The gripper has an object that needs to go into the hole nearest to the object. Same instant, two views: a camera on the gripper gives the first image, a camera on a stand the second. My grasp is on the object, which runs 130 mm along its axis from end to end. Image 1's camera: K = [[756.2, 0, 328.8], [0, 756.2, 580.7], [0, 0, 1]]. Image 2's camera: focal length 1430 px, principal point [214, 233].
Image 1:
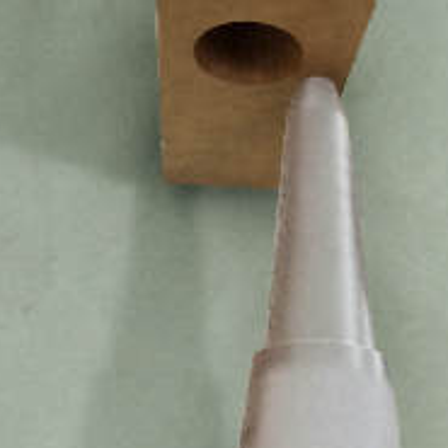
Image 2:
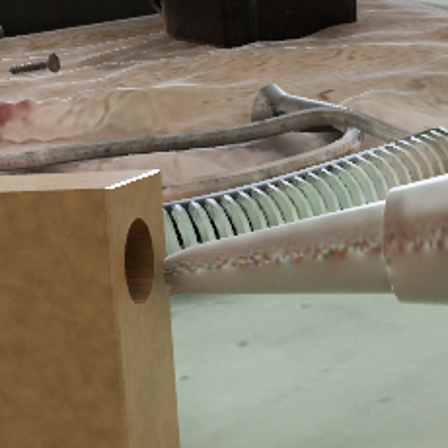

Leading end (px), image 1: [315, 89]
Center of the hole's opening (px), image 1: [249, 55]
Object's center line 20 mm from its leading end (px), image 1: [316, 243]
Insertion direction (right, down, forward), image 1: [-0.03, -1.00, -0.08]
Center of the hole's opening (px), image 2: [139, 261]
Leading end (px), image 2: [168, 272]
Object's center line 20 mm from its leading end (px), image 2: [295, 257]
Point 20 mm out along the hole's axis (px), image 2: [273, 258]
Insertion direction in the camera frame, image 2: [-0.96, 0.03, 0.27]
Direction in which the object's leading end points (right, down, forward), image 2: [-0.94, 0.12, 0.32]
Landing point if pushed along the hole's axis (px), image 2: [159, 273]
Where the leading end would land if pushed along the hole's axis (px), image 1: [315, 76]
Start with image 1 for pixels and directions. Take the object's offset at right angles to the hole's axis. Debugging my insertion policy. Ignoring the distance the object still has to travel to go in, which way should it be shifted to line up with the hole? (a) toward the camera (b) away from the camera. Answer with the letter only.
a
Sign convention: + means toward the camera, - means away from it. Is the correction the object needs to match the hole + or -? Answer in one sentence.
The correction is +.
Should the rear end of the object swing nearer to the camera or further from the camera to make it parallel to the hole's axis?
Further
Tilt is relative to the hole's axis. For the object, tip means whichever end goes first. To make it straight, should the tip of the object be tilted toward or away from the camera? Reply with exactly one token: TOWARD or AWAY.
TOWARD
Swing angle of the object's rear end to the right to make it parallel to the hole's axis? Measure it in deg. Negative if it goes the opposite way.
2
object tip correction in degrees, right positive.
-2
